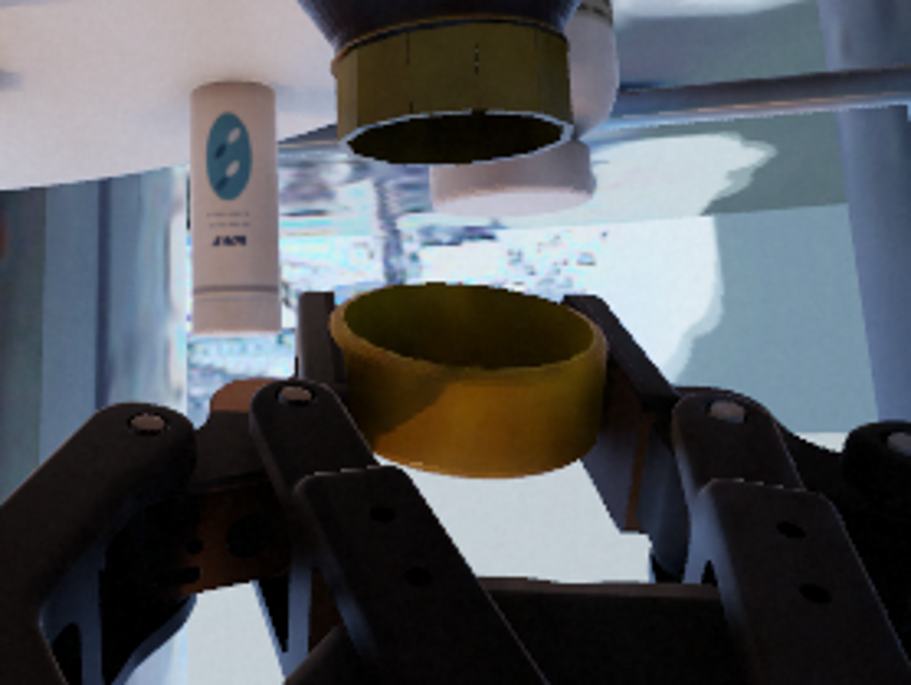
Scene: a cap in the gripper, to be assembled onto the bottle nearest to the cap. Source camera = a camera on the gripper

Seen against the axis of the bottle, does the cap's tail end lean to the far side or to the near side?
Far side
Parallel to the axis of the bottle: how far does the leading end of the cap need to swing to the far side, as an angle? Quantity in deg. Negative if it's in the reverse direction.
23
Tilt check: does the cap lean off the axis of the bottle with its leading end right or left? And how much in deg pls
Right, 7 degrees
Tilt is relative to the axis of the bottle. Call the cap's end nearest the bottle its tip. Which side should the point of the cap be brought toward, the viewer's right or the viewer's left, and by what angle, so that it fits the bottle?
The viewer's left, 7°
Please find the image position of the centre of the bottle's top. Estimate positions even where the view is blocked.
[453, 142]
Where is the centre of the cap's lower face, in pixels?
[464, 319]
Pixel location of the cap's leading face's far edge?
[468, 279]
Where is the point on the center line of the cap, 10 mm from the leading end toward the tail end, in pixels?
[460, 379]
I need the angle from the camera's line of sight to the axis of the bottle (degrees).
76 degrees
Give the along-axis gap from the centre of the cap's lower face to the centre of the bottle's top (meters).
0.027 m
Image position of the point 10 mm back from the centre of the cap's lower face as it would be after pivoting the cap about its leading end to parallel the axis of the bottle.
[468, 385]
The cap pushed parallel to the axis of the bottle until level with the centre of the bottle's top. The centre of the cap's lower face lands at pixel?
[453, 148]
